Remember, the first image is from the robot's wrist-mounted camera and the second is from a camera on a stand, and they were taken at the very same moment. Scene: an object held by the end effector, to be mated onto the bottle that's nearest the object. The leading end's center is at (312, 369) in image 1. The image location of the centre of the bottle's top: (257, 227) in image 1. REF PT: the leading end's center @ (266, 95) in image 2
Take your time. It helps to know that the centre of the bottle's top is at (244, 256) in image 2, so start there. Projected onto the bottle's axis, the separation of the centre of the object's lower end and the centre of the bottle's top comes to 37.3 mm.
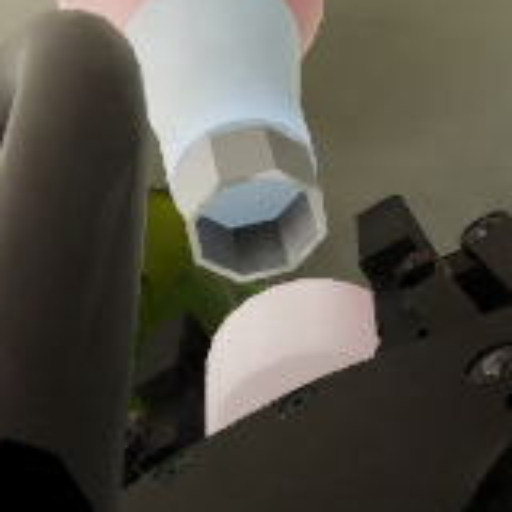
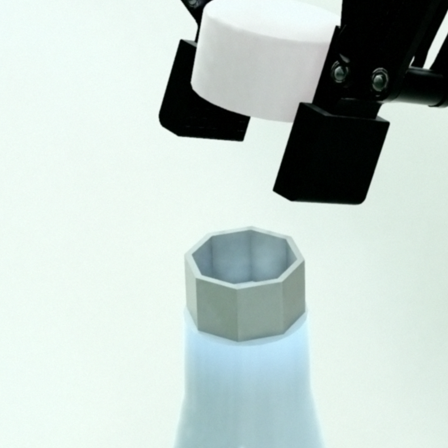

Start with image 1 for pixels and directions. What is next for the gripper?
Tilt the object's back end 4.9° right and 13.4° farther from the camera, pivoting on its leading end. Shift the object 2 mm left and 5 mm farther from the camera. Then push it straight on.
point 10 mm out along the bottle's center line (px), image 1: (268, 267)
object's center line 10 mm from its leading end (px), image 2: (275, 46)
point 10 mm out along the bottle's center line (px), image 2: (243, 214)
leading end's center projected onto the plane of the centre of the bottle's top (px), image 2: (270, 258)
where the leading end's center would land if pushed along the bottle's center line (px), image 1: (266, 203)

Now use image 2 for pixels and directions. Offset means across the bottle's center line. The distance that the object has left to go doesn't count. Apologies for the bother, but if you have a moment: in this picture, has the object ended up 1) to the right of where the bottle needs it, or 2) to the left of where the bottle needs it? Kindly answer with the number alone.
1

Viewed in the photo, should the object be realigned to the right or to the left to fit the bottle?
Left
